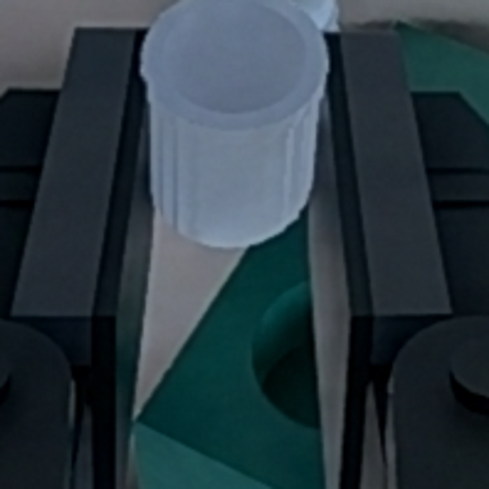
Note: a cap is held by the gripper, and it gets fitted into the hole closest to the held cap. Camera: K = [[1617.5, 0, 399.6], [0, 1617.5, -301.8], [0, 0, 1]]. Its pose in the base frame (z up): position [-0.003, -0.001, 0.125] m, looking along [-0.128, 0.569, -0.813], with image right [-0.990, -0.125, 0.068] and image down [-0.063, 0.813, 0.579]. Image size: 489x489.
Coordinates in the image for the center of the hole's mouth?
(337, 349)
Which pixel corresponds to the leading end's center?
(230, 186)
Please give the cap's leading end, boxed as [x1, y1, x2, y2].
[148, 121, 311, 257]
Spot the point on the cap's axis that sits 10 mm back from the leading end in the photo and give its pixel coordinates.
(233, 111)
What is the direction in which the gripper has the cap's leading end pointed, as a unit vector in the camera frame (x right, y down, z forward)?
[-0.08, 0.80, 0.59]
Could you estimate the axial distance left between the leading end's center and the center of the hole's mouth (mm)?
24.4
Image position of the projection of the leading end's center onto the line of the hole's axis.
(336, 185)
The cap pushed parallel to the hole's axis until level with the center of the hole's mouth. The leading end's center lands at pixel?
(241, 350)
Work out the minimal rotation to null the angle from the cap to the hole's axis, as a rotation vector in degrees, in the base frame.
[1, 0, 4]
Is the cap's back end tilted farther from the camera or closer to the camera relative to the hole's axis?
Closer
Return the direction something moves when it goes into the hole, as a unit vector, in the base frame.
[-0.11, 0.99, 0.00]
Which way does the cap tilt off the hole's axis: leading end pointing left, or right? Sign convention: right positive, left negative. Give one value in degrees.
-4
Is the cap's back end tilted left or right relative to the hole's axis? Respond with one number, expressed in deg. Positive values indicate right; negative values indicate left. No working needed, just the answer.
4
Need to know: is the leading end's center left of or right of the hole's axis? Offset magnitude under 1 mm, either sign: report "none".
Left
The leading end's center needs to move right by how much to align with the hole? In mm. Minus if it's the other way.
9.1
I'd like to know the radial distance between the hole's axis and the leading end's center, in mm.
9.1
